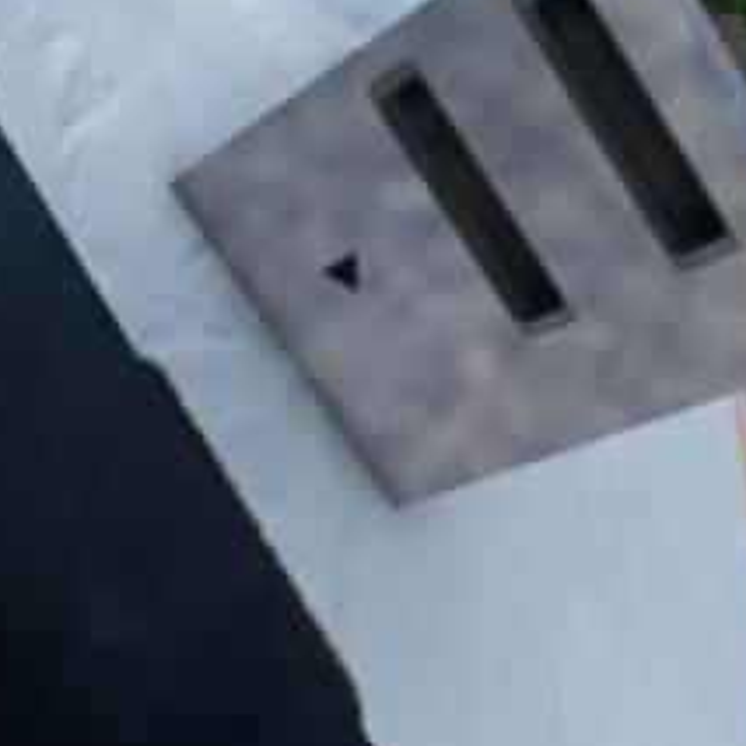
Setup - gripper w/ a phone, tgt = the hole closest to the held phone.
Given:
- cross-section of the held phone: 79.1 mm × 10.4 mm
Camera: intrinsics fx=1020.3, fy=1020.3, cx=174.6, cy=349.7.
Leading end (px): (243, 533)
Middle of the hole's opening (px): (470, 204)
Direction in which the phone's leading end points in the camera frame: [0.40, -0.30, 0.87]
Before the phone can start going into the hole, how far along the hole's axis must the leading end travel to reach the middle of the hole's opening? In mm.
Can't tell exactly from this far: roughly 149 to 182 mm. A closer look would help.
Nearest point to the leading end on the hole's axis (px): (252, 536)
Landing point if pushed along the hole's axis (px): (465, 202)
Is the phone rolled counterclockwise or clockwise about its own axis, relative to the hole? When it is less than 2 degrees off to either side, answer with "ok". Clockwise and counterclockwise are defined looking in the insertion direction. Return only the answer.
ok
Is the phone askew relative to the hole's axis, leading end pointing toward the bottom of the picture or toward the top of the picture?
Down
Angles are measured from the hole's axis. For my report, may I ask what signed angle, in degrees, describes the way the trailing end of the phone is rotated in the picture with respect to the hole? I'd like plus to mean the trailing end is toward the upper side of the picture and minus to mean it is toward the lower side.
+11°
